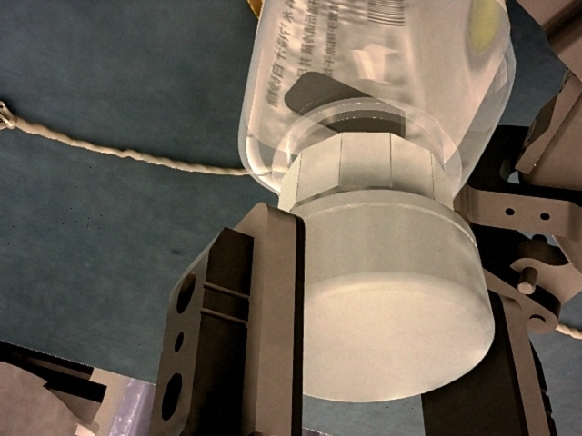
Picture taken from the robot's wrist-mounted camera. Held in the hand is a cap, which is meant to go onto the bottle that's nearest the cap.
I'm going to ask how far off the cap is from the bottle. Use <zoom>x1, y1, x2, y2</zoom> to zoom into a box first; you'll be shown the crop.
<zoom>210, 10, 570, 370</zoom>
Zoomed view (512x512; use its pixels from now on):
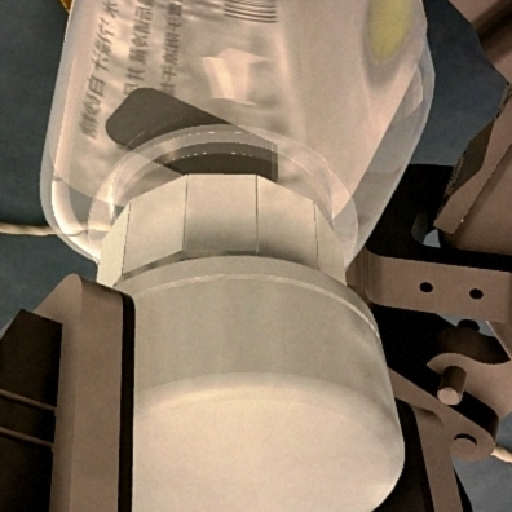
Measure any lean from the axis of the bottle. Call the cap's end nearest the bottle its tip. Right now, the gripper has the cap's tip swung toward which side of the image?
Left
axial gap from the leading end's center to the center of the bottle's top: 6.3 mm
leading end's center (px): (217, 361)
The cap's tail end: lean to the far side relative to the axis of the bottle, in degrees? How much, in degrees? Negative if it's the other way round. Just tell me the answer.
4
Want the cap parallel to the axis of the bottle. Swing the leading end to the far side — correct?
yes
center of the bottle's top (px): (218, 341)
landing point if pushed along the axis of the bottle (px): (218, 325)
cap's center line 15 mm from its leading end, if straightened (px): (214, 459)
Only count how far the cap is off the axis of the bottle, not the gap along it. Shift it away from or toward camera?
Away
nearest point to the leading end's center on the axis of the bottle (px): (217, 377)
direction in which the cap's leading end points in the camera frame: [-0.02, -0.76, 0.65]
